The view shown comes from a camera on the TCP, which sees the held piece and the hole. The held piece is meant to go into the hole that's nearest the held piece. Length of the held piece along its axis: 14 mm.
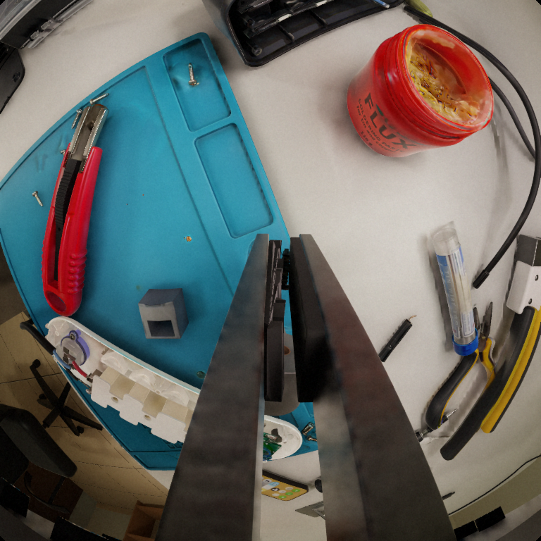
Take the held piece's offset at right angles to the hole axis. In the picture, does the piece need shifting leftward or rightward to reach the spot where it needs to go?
It needs shifting rightward.
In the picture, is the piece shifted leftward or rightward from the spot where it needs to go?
It's shifted leftward.
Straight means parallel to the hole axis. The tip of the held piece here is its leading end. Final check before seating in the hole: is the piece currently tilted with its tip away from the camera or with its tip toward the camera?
It is tilted with its tip 13° toward the camera.
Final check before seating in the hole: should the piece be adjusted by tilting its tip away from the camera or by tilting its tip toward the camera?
It should be adjusted by tilting its tip 13° away from the camera.
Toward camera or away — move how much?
3.2 mm toward the camera.
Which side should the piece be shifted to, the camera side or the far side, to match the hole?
The camera side, 3.2 mm.
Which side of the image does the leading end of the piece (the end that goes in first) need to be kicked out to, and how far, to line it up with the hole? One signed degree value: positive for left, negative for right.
7°
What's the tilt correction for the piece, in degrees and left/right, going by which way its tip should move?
7° left
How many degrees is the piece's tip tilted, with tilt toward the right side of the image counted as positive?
7°
